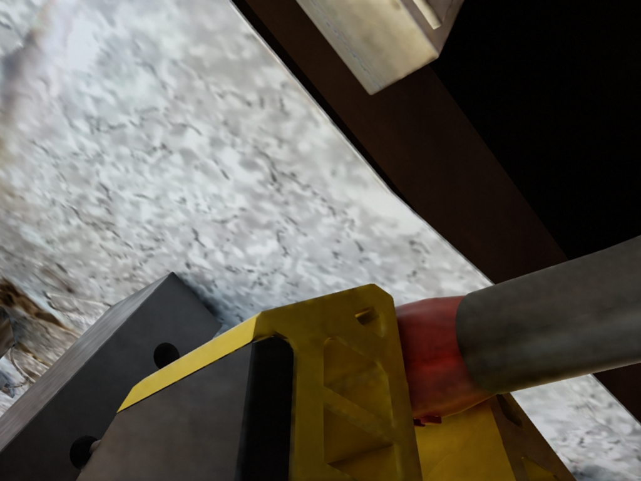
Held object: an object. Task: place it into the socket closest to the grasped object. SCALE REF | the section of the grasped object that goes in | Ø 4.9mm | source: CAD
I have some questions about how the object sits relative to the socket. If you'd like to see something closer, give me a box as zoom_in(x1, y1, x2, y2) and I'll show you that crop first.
zoom_in(40, 381, 140, 481)
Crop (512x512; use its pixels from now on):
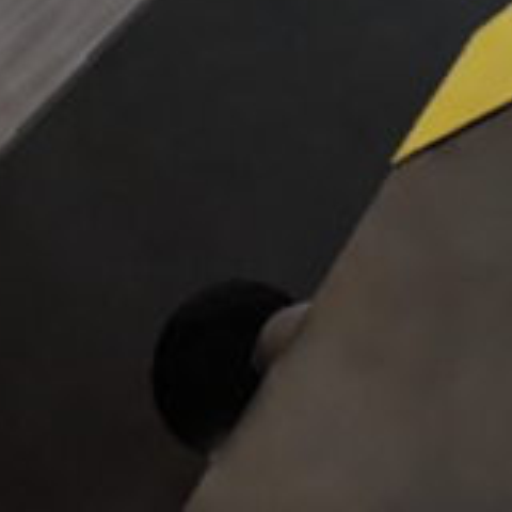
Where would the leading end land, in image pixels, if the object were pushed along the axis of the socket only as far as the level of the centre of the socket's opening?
(234, 367)
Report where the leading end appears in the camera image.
(251, 362)
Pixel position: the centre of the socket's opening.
(237, 369)
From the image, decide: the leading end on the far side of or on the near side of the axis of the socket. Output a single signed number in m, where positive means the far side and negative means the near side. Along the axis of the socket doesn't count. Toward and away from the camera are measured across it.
-0.0001
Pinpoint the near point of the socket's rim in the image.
(152, 391)
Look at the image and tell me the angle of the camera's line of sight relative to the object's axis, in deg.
22
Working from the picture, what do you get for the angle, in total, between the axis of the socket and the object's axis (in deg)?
2
